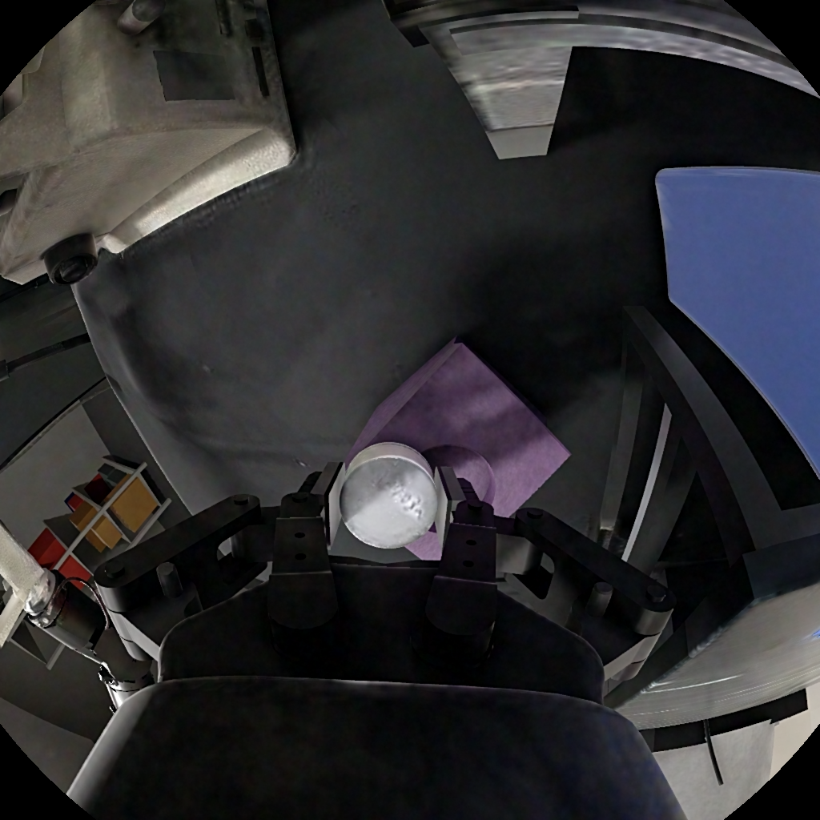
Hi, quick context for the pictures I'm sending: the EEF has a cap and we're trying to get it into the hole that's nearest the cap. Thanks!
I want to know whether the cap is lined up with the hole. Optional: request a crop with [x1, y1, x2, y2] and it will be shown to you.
[270, 290, 620, 640]
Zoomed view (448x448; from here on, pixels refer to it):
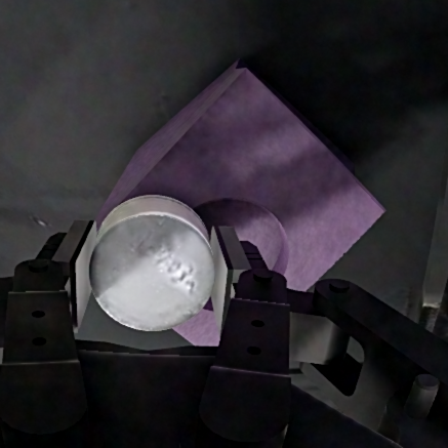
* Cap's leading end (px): [152, 251]
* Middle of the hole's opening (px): [227, 257]
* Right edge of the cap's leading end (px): [210, 248]
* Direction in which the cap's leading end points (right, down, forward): [-0.05, -0.11, 0.99]
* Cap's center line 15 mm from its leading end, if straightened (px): [149, 268]
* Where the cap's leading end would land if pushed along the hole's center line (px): [153, 247]
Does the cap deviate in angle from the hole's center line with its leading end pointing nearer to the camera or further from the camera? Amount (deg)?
Further, 3 degrees
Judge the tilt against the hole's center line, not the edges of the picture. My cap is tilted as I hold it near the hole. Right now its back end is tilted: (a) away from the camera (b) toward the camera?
b
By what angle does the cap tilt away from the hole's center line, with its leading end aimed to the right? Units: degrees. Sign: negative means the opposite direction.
-4
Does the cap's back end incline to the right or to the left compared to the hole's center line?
Right
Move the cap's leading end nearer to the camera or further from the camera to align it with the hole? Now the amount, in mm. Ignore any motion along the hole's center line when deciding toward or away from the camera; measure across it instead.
Further, 4.9 mm
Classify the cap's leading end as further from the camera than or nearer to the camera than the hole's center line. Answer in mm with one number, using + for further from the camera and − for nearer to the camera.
-4.9
